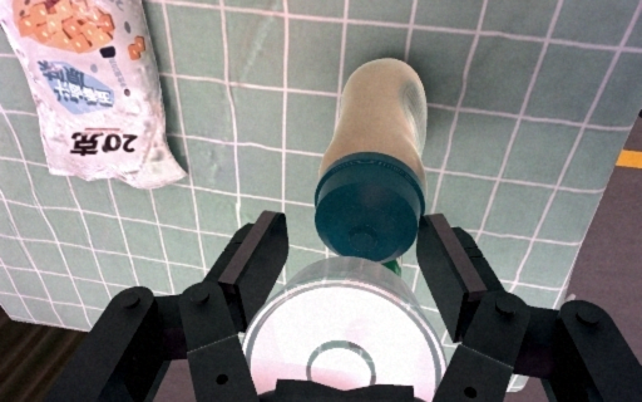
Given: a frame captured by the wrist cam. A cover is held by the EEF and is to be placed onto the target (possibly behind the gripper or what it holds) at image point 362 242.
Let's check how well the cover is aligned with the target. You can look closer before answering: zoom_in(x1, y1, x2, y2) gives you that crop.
zoom_in(170, 122, 450, 402)
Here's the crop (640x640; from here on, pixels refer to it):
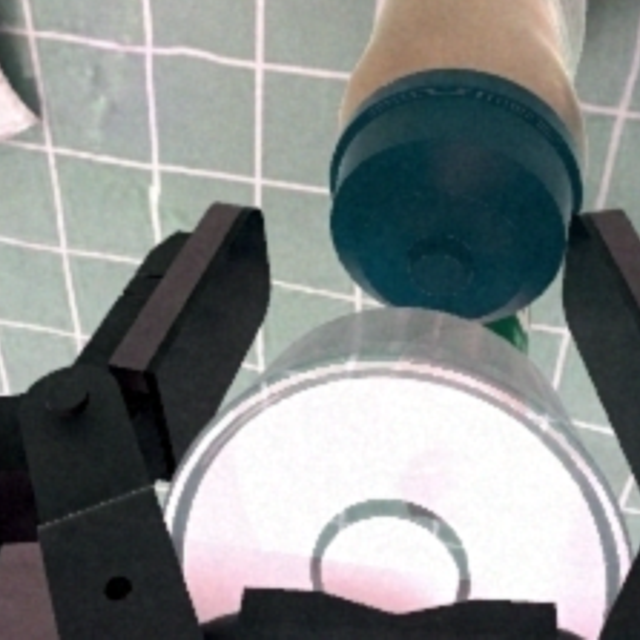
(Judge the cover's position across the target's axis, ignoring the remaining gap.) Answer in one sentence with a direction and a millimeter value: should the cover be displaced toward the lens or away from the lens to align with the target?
It should be displaced 1.6 mm away from the lens.
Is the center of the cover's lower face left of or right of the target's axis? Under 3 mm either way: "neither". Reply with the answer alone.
neither
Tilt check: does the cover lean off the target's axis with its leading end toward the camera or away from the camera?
Away
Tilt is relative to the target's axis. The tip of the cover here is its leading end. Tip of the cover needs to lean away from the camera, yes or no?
No
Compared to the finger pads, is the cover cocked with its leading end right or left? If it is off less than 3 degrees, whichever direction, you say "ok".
ok
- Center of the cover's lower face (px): [404, 472]
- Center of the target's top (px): [439, 276]
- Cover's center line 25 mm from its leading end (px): [389, 575]
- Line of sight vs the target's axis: 41 degrees
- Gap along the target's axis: 43.0 mm
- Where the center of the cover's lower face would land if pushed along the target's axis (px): [438, 269]
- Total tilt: 25 degrees
